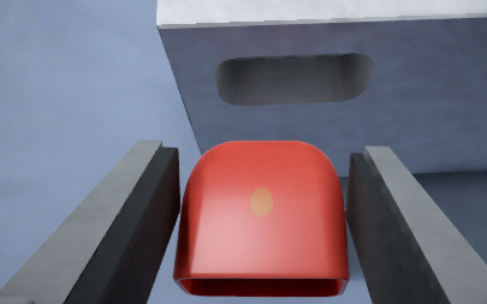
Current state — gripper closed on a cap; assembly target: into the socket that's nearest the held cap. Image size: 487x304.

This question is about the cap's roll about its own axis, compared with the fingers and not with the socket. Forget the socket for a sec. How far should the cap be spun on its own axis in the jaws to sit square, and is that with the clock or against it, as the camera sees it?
3.8 degrees with the clock
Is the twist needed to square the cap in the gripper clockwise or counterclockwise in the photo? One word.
clockwise
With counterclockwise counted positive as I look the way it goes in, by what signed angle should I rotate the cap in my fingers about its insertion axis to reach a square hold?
-3.8°
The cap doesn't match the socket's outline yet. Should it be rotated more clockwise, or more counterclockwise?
It should be rotated more clockwise.
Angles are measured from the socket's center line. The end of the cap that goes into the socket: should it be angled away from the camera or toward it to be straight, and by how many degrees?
Toward the camera, 6.6°
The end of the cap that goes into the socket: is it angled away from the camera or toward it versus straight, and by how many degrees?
Away from the camera, 6.6°
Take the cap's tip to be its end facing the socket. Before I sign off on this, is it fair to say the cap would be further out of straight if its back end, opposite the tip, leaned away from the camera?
No
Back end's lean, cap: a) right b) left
b
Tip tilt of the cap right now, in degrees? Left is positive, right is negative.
-3.4°
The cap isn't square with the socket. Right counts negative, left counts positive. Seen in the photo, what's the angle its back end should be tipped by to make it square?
-3.4°
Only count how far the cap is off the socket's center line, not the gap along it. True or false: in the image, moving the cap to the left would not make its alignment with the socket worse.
False
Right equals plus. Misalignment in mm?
-6.8 mm
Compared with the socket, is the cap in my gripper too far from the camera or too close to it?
It's too close to the camera.
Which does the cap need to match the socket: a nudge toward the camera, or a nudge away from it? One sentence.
It needs a nudge away from the camera.
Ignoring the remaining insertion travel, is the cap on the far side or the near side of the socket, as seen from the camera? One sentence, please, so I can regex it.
It is on the near side.
